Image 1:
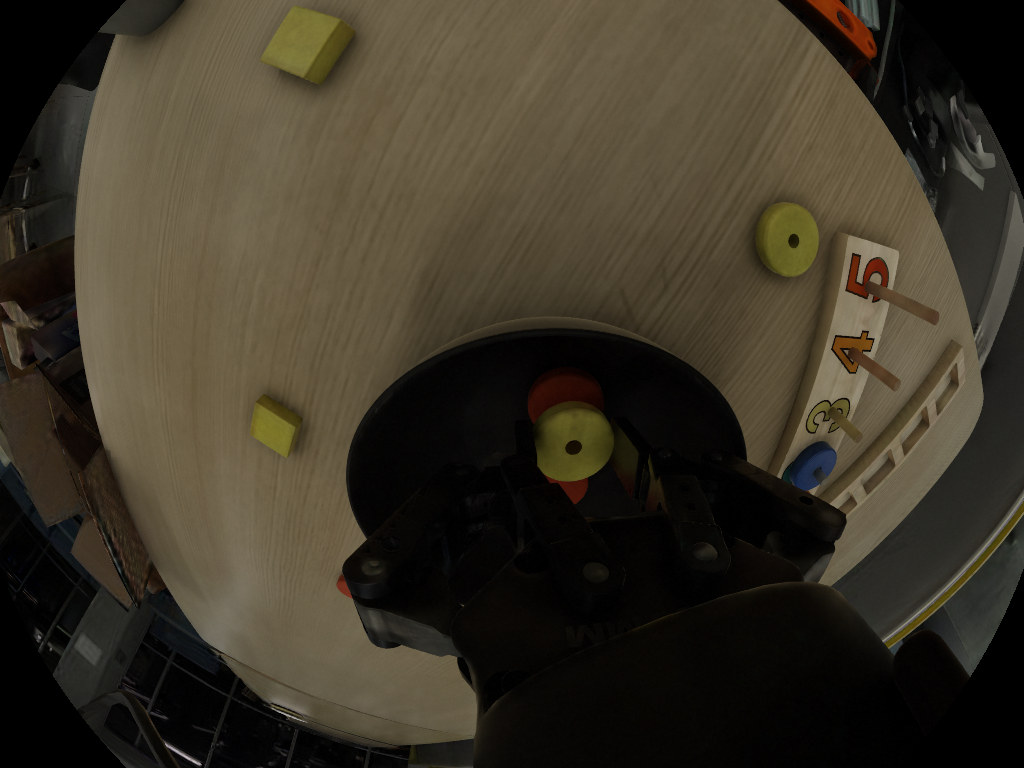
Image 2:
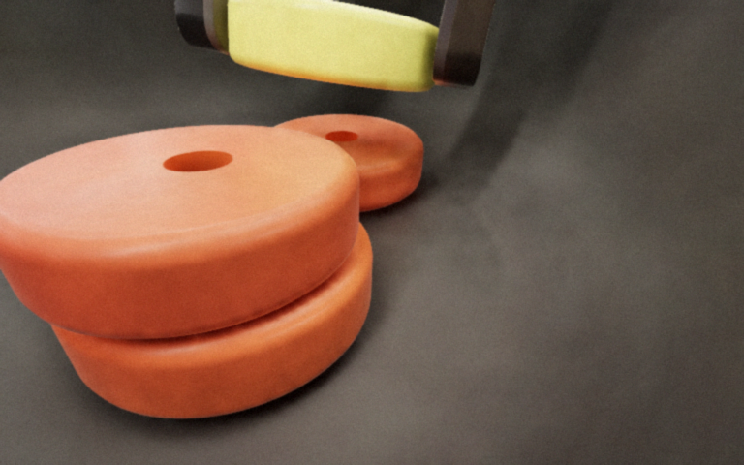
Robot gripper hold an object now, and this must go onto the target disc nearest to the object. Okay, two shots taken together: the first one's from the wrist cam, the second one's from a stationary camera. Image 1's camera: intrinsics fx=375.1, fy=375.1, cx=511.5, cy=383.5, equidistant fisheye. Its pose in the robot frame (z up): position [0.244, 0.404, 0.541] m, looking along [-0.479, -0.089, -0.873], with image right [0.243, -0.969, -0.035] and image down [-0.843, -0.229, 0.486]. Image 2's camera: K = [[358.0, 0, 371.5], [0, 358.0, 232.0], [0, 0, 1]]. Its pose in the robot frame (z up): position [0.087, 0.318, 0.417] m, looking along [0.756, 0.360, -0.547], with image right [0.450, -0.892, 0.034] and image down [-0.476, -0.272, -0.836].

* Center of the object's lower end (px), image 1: (569,437)
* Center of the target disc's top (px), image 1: (566,409)
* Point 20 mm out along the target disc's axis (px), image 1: (571,434)
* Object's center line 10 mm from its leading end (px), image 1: (574,448)
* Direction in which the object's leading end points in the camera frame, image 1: [-0.04, -0.35, 0.93]
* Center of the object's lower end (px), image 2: (335,76)
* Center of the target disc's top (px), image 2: (342,134)
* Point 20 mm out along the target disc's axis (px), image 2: (341,33)
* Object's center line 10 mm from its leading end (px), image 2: (340,15)
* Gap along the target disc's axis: 13.2 mm
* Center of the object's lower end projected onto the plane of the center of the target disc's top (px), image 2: (336,143)
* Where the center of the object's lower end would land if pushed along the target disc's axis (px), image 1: (567,420)

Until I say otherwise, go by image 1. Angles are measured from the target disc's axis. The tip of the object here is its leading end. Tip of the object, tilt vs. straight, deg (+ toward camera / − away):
-7.2°

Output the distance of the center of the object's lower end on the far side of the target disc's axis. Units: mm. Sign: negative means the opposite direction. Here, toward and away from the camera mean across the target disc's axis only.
6.7

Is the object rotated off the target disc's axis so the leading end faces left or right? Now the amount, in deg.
6.1 degrees left
